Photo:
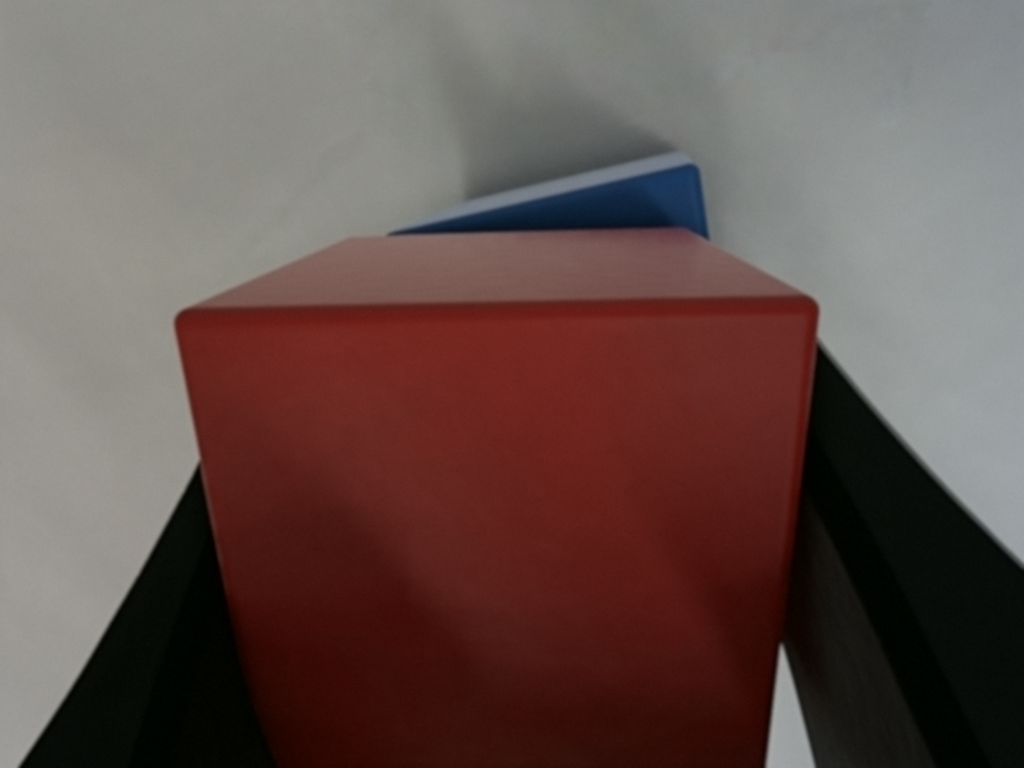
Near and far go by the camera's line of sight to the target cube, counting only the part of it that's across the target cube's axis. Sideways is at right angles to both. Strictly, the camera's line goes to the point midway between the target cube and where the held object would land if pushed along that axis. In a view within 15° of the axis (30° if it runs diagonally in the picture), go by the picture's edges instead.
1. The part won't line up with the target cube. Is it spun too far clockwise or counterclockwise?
It's spun 11° too far clockwise.
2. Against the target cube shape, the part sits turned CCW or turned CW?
CW
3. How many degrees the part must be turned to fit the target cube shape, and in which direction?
11° counterclockwise
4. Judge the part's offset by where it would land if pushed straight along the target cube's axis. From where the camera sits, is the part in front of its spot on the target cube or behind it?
behind
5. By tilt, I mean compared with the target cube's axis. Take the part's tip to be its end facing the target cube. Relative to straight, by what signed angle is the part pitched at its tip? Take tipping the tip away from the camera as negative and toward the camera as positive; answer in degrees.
-5°
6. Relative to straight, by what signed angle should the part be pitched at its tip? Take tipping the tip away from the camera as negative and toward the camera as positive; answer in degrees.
+5°
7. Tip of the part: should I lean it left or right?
Right.
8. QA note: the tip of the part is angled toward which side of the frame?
Left
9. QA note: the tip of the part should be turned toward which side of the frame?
Right
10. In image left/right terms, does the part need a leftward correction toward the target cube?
No
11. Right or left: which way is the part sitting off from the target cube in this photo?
left
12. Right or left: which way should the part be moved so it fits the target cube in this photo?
right
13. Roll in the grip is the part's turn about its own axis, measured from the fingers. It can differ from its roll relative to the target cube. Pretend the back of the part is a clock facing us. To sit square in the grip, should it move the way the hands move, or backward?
It should move backward, 9°.
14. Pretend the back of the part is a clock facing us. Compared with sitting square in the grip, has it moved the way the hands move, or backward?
It has moved the way the hands move, 9°.
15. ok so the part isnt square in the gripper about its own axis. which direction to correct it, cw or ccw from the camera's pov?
ccw
